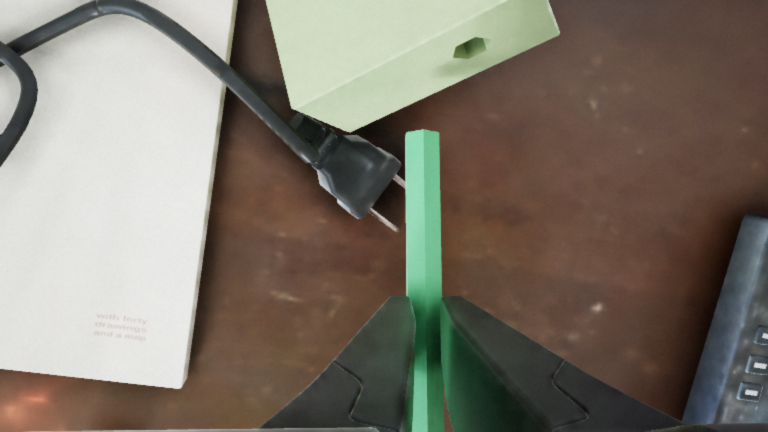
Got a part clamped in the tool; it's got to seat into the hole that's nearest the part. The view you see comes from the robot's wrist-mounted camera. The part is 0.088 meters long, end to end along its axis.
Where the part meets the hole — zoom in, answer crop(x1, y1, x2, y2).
crop(260, 0, 600, 340)
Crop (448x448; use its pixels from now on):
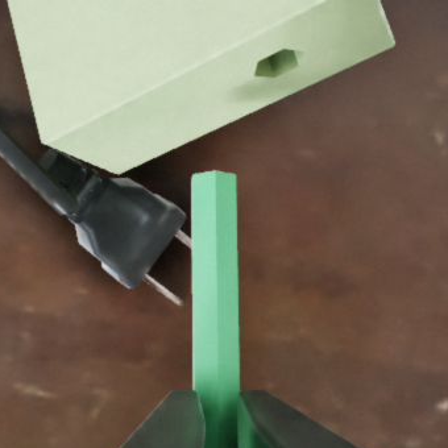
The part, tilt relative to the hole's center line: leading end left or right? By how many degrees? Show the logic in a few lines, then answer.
Leading end at (213,177)
30 mm back along its center line: (215,364)
If it were straight, that would be at (266,357)
The difference has a component of 51.0 px left
At about 6.49 px/mm, that's 51.0 / 6.49 = 7.9 mm
Its back end leans asin(7.9 / 30) = 15° that way, so its leading end points right
=> 15° right
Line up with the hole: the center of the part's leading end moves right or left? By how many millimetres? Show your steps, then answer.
Leading end at (213,177), hole at (278,63)
Gap along the axis ≈ 13.7 mm
Pushed straight in, it lands at (191,101)
Its miss has a component of 95.0 px left
Scale that way ≈ 6.29 px/mm
Offset = 95.0 / 6.29 = 15.1 mm
=> 15.1 mm right
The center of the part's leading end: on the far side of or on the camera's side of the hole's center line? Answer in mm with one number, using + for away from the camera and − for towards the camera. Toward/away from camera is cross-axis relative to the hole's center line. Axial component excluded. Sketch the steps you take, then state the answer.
Leading end at (213,177), hole at (278,63)
Gap along the axis ≈ 13.7 mm
Pushed straight in, it lands at (191,101)
Its miss has a component of 6.1 px away from the camera
Scale that way ≈ 2.79 px/mm
Offset = 6.1 / 2.79 = 2.2 mm
=> +2.2
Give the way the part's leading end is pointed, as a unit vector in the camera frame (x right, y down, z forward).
[0.00, -0.99, 0.13]
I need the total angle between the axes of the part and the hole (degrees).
15
